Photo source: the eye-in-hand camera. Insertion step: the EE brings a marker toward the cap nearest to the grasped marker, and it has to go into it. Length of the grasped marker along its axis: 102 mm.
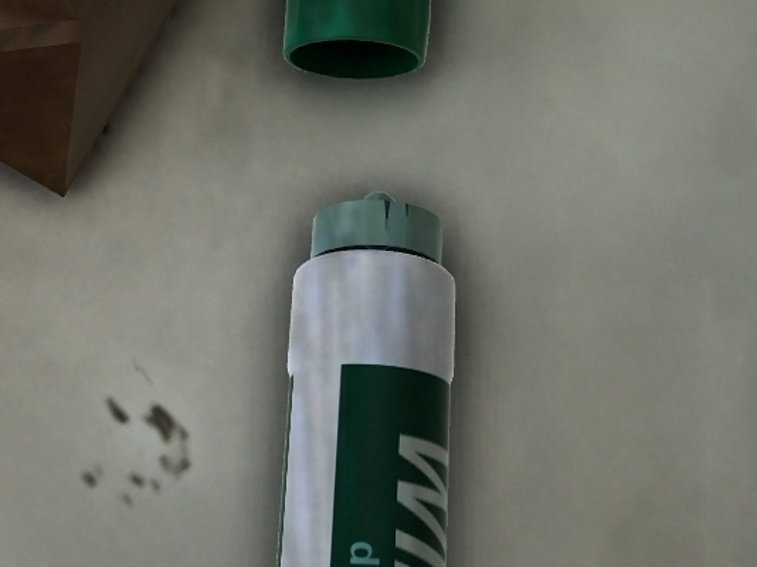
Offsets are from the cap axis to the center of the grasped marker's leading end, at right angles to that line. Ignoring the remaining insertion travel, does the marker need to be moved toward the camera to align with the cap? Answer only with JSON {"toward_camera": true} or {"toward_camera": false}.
{"toward_camera": false}
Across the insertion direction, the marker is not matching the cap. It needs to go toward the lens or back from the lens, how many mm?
Back from the lens, 3 mm.
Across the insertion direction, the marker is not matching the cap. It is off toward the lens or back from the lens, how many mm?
Toward the lens, 3 mm.
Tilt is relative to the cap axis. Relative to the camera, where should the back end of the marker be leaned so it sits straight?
Away from the camera
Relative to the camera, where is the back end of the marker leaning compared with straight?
Toward the camera
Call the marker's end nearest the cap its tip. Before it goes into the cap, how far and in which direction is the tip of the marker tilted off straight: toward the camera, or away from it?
11° away from the camera
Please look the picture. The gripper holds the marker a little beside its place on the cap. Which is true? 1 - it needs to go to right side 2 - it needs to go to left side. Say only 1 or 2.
2
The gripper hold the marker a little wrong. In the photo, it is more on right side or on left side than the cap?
Right side
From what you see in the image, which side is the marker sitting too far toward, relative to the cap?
The right
